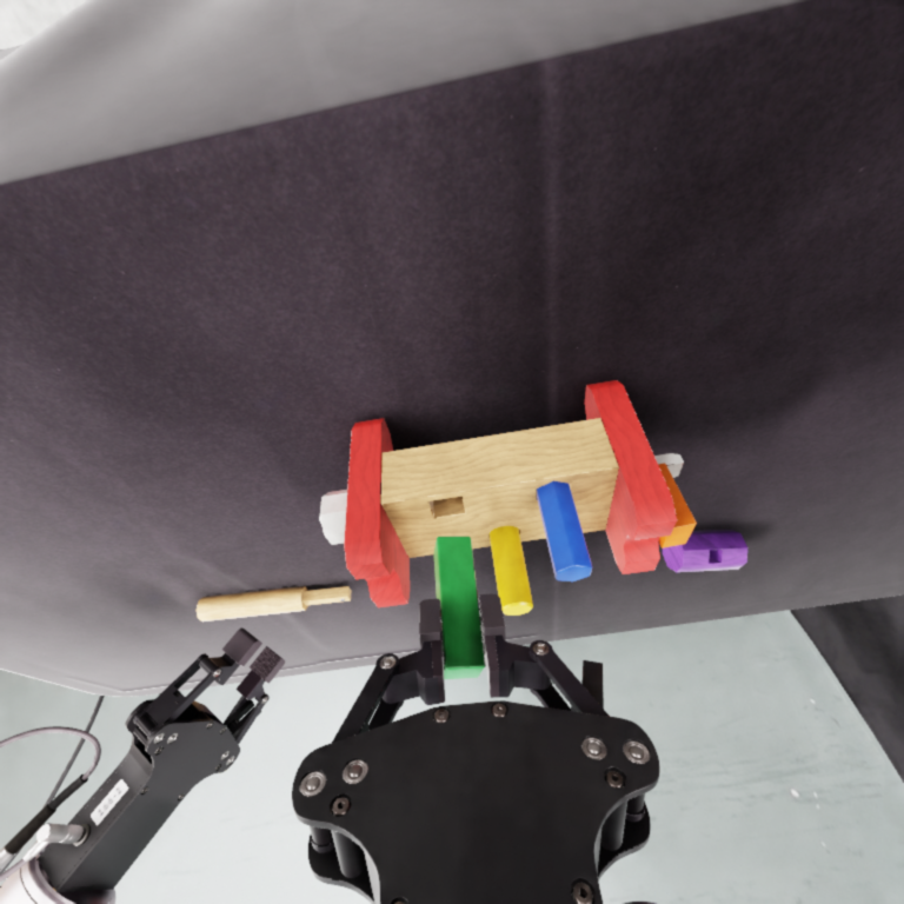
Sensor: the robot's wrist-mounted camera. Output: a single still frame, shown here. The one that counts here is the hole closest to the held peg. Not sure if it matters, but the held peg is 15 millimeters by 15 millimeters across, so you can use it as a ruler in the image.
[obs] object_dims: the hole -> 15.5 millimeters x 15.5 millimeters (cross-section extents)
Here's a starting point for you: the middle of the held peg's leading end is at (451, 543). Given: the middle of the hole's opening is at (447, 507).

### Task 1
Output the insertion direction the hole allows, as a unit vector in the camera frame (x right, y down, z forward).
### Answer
[-0.08, -0.78, 0.62]
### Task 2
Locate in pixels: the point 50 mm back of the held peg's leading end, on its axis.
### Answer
(462, 662)
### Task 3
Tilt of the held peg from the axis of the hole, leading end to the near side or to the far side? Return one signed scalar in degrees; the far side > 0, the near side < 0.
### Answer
1
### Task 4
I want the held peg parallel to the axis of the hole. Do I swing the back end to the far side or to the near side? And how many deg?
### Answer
Far side, 1°
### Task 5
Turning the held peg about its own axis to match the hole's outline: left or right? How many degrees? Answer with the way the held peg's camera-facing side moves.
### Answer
Left, 16°
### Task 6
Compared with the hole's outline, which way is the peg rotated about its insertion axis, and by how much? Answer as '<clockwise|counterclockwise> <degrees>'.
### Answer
clockwise 16
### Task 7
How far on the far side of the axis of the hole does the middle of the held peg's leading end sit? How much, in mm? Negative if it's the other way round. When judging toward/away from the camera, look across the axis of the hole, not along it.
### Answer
-2.4
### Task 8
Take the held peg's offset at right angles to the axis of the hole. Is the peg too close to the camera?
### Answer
Yes.
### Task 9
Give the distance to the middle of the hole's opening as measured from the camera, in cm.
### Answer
22.6 cm
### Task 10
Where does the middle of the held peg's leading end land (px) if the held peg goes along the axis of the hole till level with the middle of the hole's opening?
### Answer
(448, 505)
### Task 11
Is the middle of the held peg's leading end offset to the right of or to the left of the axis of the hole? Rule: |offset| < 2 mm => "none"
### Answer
none
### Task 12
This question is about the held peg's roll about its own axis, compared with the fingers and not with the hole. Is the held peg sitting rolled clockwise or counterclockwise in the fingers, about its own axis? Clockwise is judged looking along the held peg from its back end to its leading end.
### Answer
Clockwise
